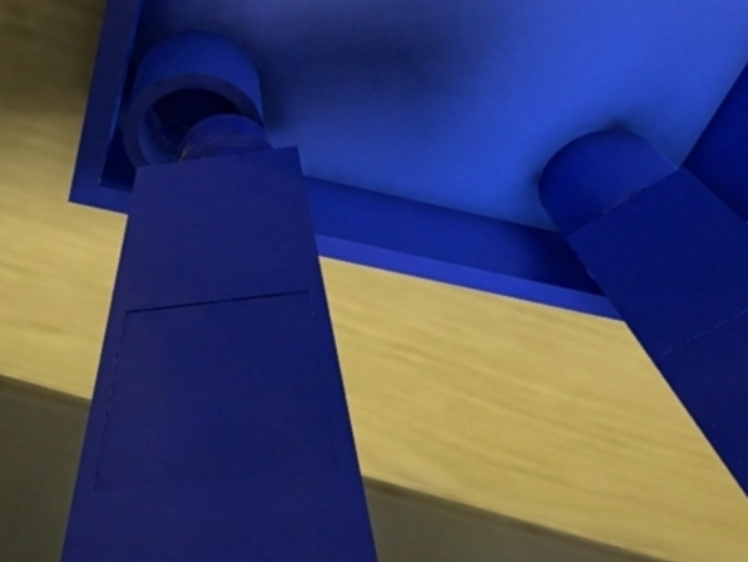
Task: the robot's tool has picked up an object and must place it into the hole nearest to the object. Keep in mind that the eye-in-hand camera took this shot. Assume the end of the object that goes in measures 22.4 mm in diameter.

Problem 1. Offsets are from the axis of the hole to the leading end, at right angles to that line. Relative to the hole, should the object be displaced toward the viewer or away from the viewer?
Toward the viewer

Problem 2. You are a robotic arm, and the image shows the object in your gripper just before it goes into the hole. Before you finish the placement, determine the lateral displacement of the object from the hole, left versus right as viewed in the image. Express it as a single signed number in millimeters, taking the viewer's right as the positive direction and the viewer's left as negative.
+7.5 mm
